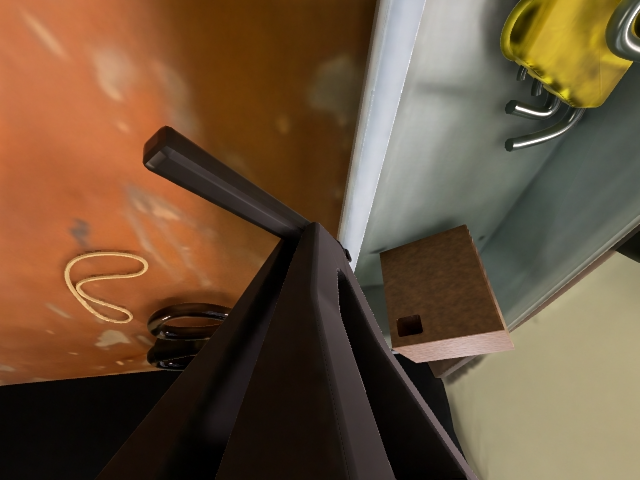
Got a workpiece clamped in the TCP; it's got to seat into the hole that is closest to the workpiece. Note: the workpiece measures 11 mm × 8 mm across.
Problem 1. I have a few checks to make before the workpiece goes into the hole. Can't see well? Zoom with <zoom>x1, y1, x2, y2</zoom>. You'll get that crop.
<zoom>250, 160, 460, 370</zoom>
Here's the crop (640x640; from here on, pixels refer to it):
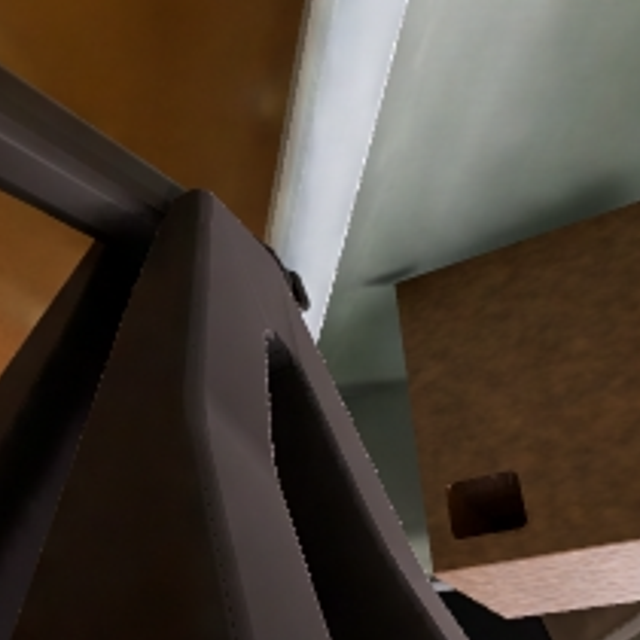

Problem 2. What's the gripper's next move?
Swing the workpiece's rear end 3° to the left and 13° toward the top of the picture, pivoting on its leading end. Turn it 12° clockwise, as seen from its rear end. Shift the workpiece 1 mm to the right and 5 mm toward the bottom of the picture. Then slide it straight in.

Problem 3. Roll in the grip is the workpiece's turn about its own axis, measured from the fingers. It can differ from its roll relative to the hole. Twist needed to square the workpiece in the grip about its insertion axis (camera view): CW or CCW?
CW

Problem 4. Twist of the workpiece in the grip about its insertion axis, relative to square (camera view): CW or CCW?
CCW
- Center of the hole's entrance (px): (484, 504)
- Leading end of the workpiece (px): (264, 302)
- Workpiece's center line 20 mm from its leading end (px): (169, 248)
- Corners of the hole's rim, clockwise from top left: (444, 484), (516, 468), (528, 527), (452, 540)
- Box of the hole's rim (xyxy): [444, 468, 528, 540]
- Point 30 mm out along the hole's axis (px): (406, 442)
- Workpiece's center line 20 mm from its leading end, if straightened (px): (158, 214)
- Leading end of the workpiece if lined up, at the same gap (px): (269, 334)
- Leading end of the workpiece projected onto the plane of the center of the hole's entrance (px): (476, 478)
